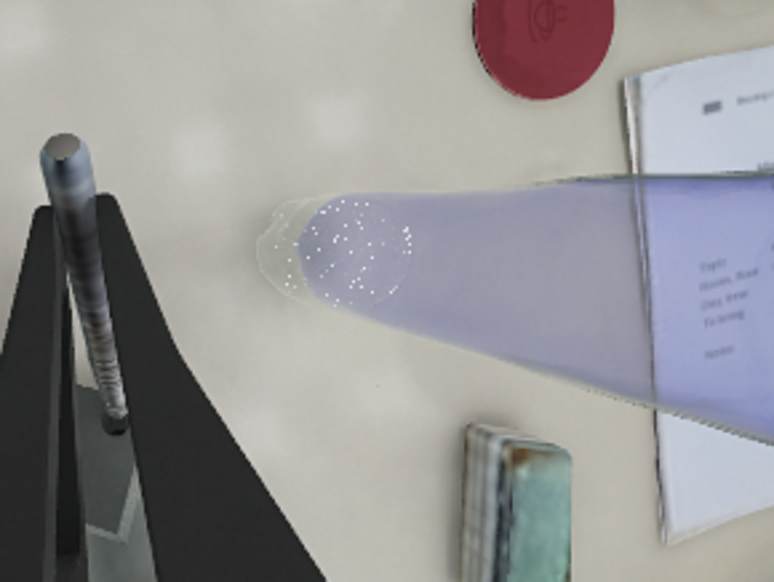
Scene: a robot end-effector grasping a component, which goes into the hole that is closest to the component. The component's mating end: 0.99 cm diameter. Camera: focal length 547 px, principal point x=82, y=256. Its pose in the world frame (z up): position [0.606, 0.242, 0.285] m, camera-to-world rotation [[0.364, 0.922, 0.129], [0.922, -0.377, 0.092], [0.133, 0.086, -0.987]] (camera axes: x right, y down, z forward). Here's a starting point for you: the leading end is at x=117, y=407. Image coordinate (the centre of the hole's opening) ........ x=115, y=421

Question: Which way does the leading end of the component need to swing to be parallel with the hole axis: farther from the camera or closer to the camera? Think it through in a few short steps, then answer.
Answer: Leading end at x=117, y=407
50 mm back along its center line: x=105, y=348
If it were straight, that would be at x=103, y=355
The difference has a component of 6.8 px farther from the camera
At about 3.39 px/mm, that's 6.8 / 3.39 = 2.0 mm
Its tail end leans asin(2.0 / 50) = 2° that way, so its leading end points closer to the camera
So: Farther

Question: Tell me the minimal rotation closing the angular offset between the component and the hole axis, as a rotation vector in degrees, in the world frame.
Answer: [1, 2, 1]

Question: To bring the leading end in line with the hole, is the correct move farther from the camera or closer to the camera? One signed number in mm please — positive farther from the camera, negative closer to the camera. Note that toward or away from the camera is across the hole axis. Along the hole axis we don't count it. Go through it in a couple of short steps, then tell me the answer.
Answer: Leading end at x=117, y=407, hole at x=115, y=421
Gap along the axis ≈ 11.4 mm
Pushed straight in, it lands at x=119, y=416
Its miss has a component of 4.2 px farther from the camera
Scale that way ≈ 2.72 px/mm
Offset = 4.2 / 2.72 = 1.5 mm
So: -1.5

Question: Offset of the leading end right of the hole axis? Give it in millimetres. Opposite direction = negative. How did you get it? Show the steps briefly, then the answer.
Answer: Leading end at x=117, y=407, hole at x=115, y=421
Gap along the axis ≈ 11.4 mm
Pushed straight in, it lands at x=119, y=416
Its miss has a component of 5.9 px right
Scale that way ≈ 2.7 px/mm
Offset = 5.9 / 2.7 = 2.2 mm
So: 2.2

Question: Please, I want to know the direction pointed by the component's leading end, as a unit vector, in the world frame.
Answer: [0.66, -0.02, -0.75]
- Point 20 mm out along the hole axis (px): x=110, y=406
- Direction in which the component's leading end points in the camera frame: [0.12, 0.56, 0.82]
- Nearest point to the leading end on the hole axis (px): x=112, y=413
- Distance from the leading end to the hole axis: 2.7 mm
